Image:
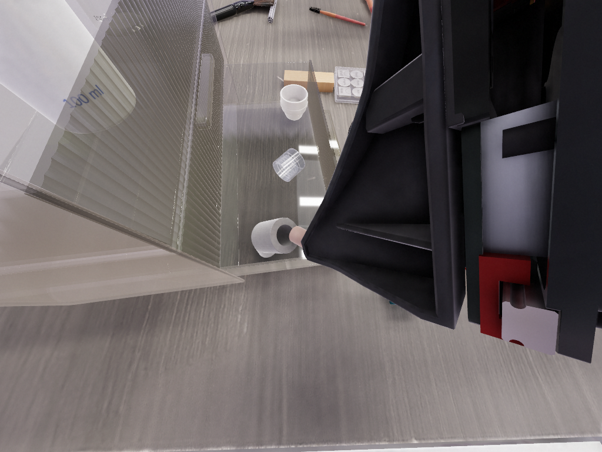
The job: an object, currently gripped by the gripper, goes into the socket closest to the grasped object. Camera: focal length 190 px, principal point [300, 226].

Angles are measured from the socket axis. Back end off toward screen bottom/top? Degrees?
Toward screen bottom, 24.6°
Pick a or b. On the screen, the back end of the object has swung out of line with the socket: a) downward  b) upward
a
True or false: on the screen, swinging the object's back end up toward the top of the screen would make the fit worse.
False
